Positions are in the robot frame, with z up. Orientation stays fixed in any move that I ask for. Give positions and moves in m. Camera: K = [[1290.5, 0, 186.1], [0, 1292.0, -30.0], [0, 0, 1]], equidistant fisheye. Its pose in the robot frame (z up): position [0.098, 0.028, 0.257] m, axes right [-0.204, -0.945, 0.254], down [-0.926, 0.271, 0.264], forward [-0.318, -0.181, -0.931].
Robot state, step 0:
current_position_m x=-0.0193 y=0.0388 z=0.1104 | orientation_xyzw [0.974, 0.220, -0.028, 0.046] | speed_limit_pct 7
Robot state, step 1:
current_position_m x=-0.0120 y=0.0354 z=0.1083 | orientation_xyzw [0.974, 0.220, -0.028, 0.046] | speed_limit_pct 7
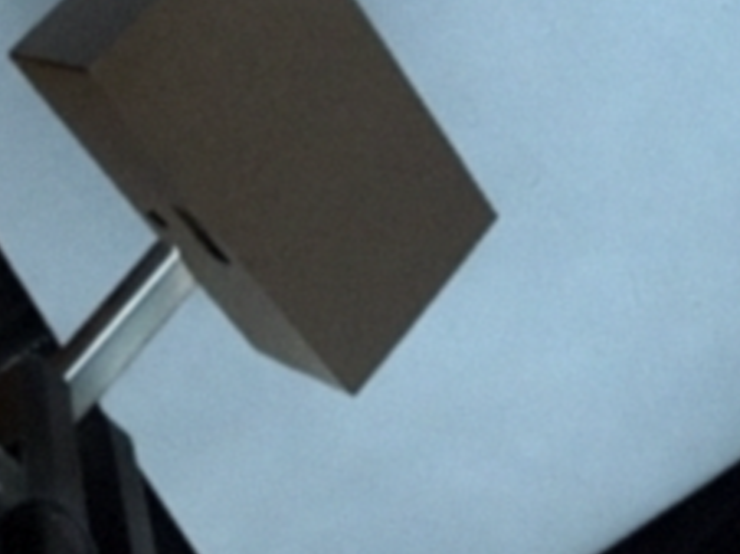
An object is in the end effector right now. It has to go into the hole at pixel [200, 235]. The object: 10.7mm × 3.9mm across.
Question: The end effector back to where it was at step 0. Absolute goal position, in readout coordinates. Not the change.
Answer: x=-0.0193 y=0.0388 z=0.1104

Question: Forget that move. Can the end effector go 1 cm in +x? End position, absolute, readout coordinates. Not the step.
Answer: x=-0.0020 y=0.0354 z=0.1083
